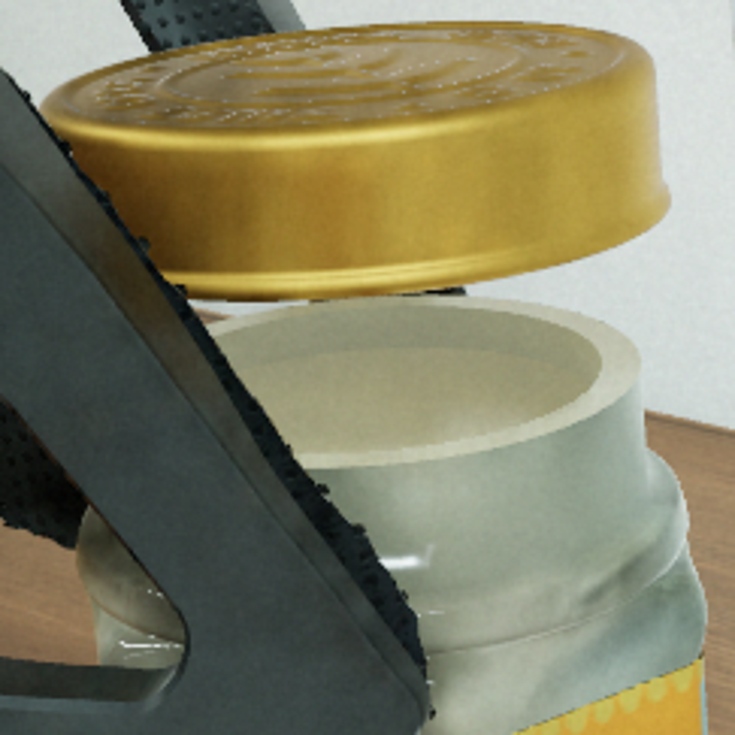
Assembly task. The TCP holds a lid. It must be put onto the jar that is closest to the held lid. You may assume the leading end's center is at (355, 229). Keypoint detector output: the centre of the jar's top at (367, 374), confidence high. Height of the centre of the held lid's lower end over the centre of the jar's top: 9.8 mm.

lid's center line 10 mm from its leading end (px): (343, 75)
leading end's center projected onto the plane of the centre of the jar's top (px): (366, 375)
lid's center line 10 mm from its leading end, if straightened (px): (343, 77)
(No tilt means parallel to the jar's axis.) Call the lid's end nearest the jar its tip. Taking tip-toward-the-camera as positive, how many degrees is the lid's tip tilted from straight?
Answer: 3.2 degrees
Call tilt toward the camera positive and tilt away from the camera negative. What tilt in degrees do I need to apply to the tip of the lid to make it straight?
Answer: -3.2°
